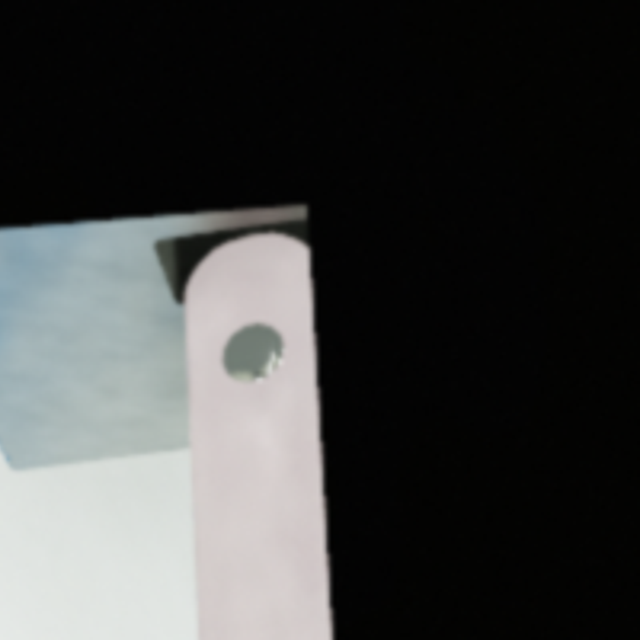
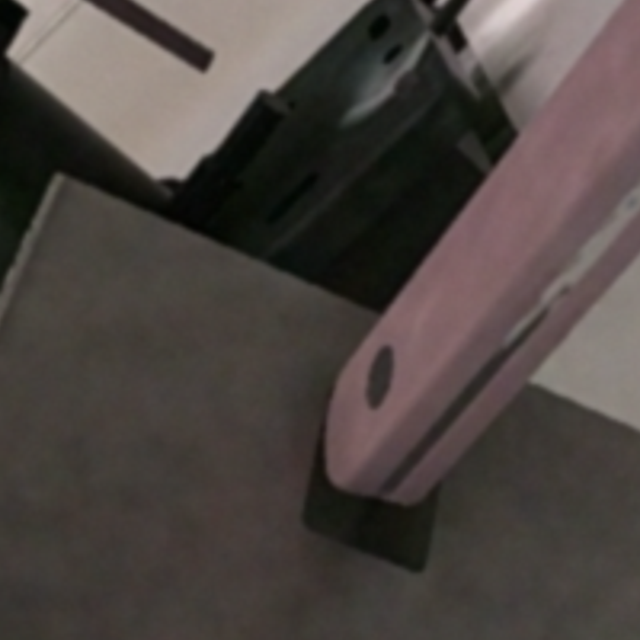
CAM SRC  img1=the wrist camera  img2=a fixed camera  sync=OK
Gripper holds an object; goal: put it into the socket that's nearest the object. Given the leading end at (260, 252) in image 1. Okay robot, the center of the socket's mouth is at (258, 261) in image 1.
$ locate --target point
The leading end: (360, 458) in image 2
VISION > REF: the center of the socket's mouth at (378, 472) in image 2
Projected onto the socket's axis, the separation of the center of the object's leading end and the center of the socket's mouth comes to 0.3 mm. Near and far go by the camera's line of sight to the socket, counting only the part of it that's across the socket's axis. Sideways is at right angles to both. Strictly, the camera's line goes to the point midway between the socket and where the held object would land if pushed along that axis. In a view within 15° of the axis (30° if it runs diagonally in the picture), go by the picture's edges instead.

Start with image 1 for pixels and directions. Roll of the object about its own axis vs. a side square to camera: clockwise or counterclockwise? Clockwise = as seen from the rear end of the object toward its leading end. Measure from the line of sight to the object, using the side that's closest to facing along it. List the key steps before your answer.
Across its leading end, its midline runs from (214, 263) to (307, 241)
Square to the camera, that would run from (210, 255) to (310, 249)
So it's rolled about 19° counterclockwise
=> counterclockwise

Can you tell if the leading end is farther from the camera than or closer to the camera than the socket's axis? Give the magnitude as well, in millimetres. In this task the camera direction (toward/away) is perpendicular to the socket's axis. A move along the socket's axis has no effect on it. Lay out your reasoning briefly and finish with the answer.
Image 1: leading end at (260, 252), socket at (258, 261)
Image 2: leading end at (360, 458), socket at (378, 472)
Let g be the gap along the axis, d the offset away from image 1's camera, and s the offset to the right in image 1
s ≈ 0.2 mm
In image 1 it looks -0.8 mm out along the axis: 0.86 g + 0.52 d = -0.8
In image 2 it looks -2.0 mm across the axis (right is positive): 0.96 d - 0.28 s = -2.0
Solving: g = 0.3 mm, d = -2.0 mm
=> 2.0 mm closer

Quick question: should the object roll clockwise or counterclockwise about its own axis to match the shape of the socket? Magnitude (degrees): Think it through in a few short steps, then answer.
Across its leading end, its midline runs from (214, 263) to (307, 241)
Matched to the socket, that would run from (211, 258) to (310, 246)
So it's rolled about 12° counterclockwise
=> 12 degrees clockwise

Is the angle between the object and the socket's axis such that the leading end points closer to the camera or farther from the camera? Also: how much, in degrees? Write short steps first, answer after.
Leading end at (260, 252)
30 mm back along its center line: (280, 566)
If it were straight, that would be at (285, 566)
The difference has a component of 0.0 px closer to the camera
At about 4.85 px/mm, that's 0.0 / 4.85 = 0.0 mm
Its rear end leans asin(0.0 / 30) = 0° that way
=> 0 degrees

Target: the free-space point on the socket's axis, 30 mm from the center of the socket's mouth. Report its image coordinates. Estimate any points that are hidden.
(282, 572)

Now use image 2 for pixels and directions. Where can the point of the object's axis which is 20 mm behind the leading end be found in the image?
(464, 333)

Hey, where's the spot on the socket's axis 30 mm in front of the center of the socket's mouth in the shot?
(545, 273)

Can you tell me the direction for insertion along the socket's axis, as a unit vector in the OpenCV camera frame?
[-0.44, 0.60, 0.67]

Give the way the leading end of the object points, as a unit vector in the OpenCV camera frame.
[-0.44, 0.59, 0.68]

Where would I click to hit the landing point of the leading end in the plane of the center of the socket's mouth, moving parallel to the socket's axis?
(359, 460)

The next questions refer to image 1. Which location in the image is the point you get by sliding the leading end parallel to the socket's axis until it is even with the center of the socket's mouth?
(260, 249)
